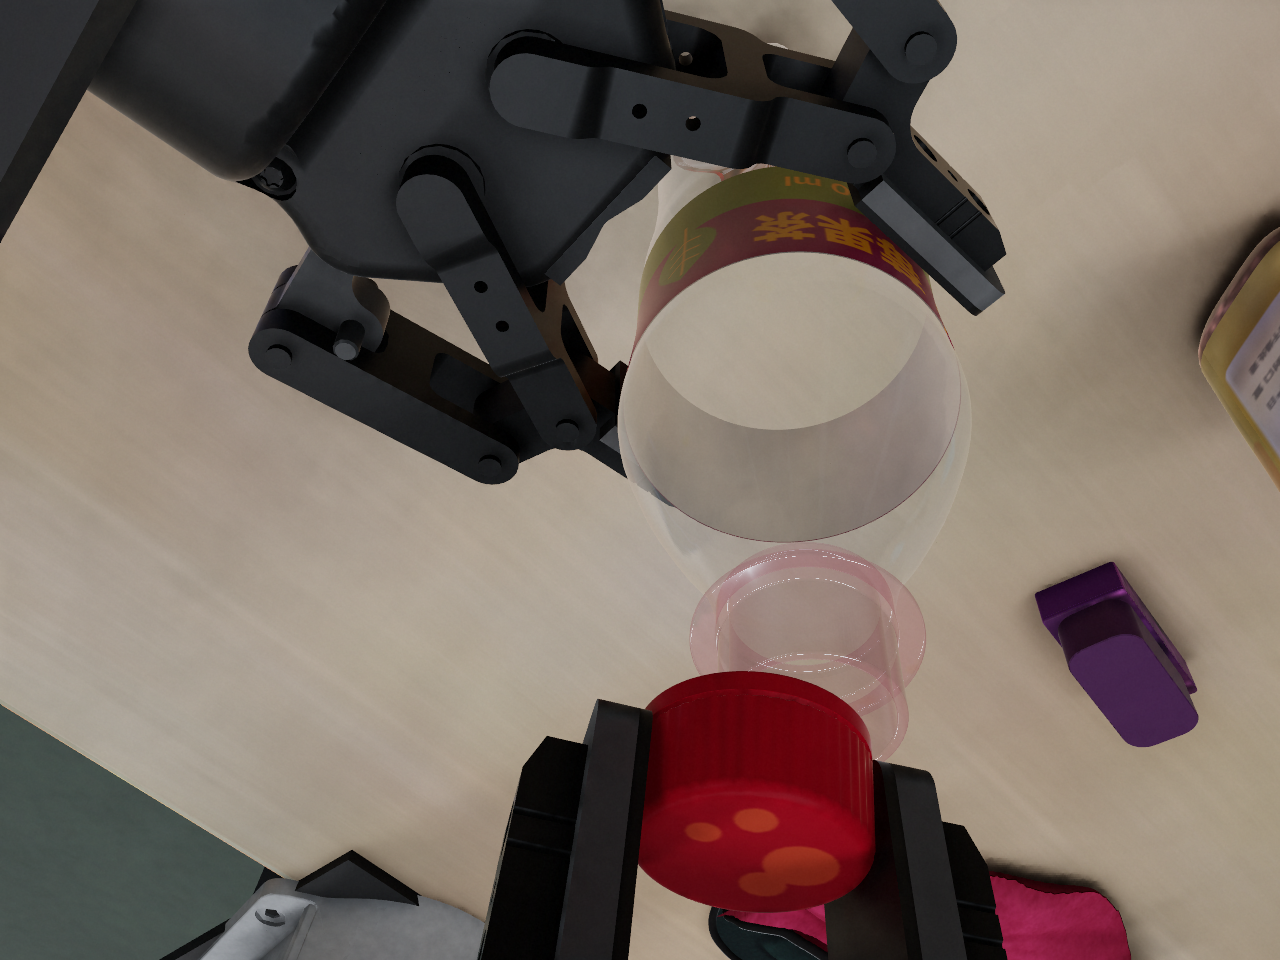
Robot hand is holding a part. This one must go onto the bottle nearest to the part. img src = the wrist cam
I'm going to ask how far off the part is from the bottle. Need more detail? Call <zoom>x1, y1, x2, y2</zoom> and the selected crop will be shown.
<zoom>420, 490, 890, 960</zoom>
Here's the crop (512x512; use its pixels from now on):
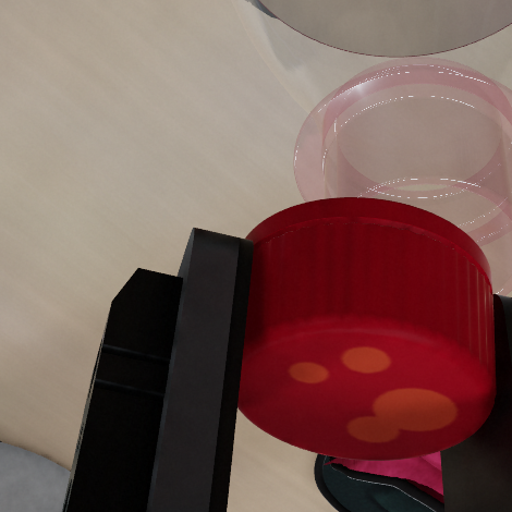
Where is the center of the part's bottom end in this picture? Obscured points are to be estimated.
(362, 275)
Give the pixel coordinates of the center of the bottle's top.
(426, 253)
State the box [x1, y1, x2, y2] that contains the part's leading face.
[236, 195, 491, 344]
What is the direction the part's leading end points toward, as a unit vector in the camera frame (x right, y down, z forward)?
[0.11, -0.67, 0.73]
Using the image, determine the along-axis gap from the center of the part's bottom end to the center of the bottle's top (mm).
5 mm
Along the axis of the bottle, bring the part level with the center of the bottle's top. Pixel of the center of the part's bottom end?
(362, 240)
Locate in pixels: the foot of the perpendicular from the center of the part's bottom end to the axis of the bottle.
(428, 288)
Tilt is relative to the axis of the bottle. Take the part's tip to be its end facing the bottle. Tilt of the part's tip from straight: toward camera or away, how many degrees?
Toward, 7°
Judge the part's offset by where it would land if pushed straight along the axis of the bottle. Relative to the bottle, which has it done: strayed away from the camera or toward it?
toward
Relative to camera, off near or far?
Near
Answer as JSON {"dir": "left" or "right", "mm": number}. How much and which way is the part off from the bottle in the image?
{"dir": "left", "mm": 8}
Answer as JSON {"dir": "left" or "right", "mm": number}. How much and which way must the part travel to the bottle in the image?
{"dir": "right", "mm": 8}
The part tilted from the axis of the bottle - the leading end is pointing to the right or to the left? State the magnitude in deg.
Right, 2°
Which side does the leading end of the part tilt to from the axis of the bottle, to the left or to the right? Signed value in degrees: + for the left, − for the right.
-2
